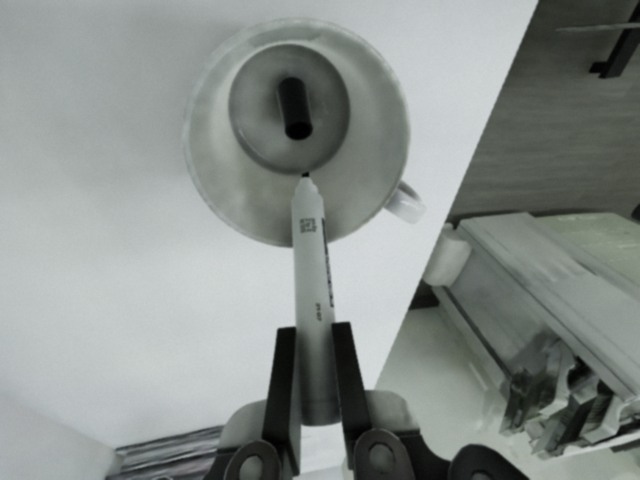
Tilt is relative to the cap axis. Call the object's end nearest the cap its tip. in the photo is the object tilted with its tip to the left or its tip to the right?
right

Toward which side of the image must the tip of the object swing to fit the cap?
Left

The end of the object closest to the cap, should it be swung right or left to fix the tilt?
It should be swung left.

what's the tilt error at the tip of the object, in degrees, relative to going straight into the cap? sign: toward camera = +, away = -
-9°

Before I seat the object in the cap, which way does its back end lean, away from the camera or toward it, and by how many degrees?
Toward the camera, by 9 degrees.

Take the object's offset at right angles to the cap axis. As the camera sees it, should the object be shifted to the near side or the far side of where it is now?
the near side

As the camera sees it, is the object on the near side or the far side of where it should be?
the far side

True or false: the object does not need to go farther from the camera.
True
